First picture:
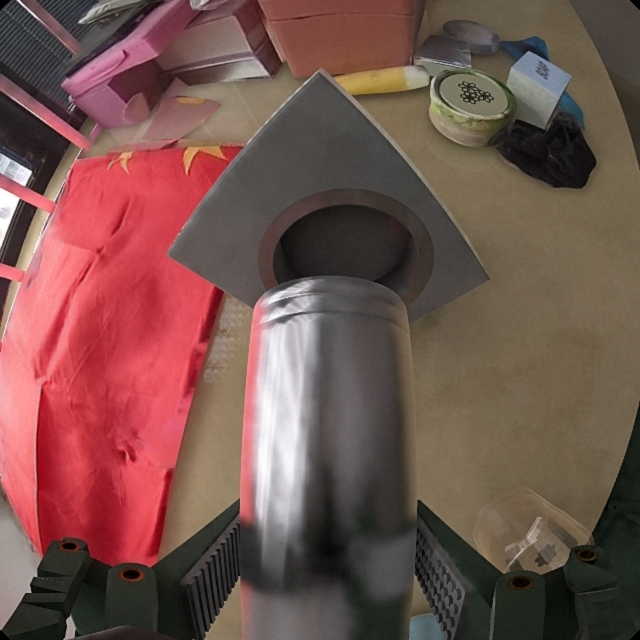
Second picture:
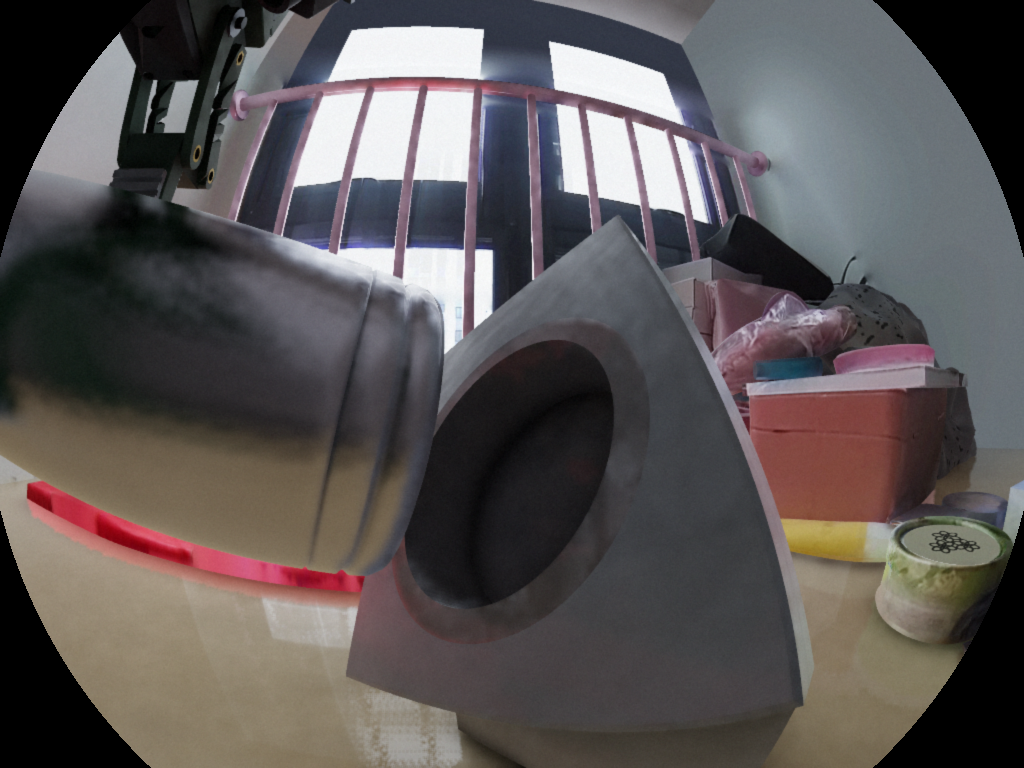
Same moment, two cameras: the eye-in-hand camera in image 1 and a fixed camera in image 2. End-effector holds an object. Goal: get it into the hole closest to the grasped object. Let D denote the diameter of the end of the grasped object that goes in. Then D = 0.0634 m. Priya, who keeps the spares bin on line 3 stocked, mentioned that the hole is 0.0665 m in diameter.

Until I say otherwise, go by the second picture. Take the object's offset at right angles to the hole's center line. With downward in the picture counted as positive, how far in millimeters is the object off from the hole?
+5.1 mm
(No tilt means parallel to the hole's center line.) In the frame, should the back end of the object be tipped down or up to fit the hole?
up
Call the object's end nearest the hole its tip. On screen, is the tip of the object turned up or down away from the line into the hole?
up
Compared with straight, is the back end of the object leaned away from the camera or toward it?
Away from the camera
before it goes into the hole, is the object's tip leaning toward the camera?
yes
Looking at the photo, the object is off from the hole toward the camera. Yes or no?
No
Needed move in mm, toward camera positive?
8.0 mm
